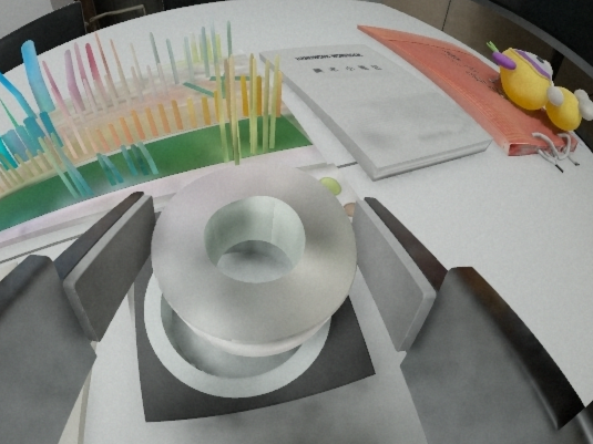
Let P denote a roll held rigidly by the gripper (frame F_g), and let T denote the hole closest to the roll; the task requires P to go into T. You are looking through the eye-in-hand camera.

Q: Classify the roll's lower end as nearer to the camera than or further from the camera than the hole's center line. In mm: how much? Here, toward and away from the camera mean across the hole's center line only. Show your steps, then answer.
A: Lower end at (255, 274), hole at (235, 300)
Gap along the axis ≈ 11.8 mm
Pushed straight in, it lands at (255, 285)
Its miss has a component of 11.9 px further from the camera
Scale that way ≈ 2.15 px/mm
Offset = 11.9 / 2.15 = 5.5 mm
So: 5.5 mm further

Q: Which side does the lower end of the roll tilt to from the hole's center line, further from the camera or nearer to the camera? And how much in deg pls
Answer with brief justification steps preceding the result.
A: If it were straight, the roll would be seen about 25° from end-on
It's seen about 24° from end-on
Its upper end leans 25 - 24 = 1° nearer to the camera, so its lower end points further from the camera
So: 1° further

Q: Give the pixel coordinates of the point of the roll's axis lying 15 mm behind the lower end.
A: (255, 256)

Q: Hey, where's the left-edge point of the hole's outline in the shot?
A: (160, 309)

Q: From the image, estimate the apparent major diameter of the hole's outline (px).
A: 153

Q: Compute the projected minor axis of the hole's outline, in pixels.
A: 143

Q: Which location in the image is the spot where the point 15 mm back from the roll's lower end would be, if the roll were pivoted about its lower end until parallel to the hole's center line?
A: (253, 256)

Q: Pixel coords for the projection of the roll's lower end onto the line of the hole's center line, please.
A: (232, 290)

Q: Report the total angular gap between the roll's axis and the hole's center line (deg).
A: 2
